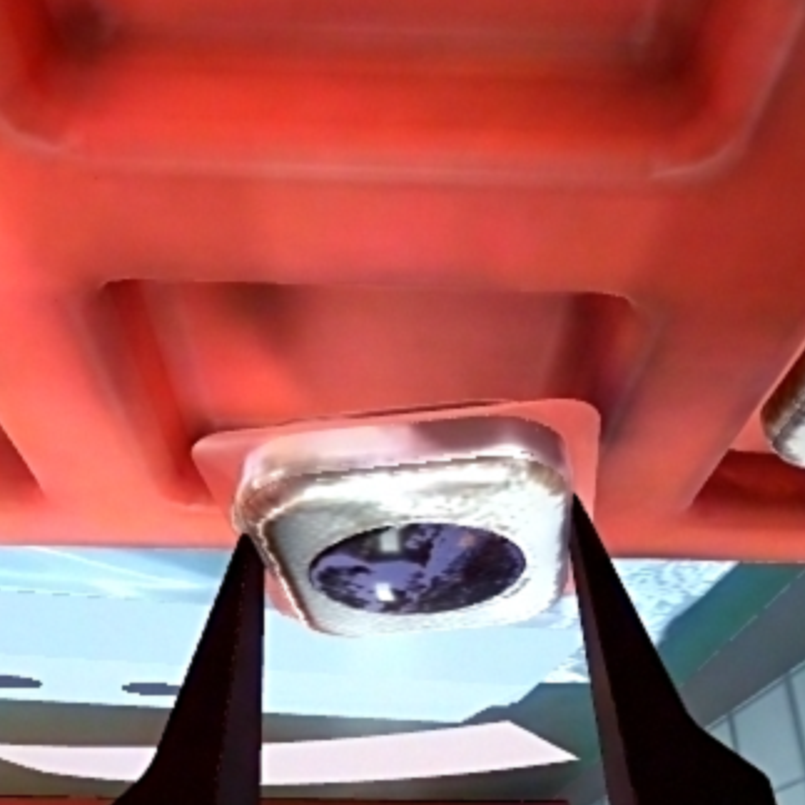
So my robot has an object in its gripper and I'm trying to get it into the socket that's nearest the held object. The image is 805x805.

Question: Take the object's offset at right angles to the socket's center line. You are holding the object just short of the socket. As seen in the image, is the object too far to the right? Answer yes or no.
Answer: Yes
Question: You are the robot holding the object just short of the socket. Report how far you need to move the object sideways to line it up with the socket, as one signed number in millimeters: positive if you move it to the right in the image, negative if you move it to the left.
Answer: -5.9 mm
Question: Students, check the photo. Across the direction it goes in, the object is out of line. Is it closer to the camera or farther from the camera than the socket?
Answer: Farther
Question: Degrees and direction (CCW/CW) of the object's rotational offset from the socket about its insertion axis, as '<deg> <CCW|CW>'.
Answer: 9 CCW
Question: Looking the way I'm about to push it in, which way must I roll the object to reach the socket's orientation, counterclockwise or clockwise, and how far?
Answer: Clockwise, 9°.
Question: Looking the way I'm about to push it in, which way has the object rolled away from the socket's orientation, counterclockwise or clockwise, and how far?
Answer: Counterclockwise, 9°.
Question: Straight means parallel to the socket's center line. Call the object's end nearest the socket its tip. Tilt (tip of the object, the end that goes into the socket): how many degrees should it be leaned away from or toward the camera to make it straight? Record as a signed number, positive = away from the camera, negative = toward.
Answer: -5°
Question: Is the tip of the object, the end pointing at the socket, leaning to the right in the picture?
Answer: No
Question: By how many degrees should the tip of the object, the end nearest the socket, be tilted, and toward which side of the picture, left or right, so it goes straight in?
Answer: 3° to the right
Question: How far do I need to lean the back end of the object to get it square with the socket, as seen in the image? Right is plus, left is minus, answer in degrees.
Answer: -3°
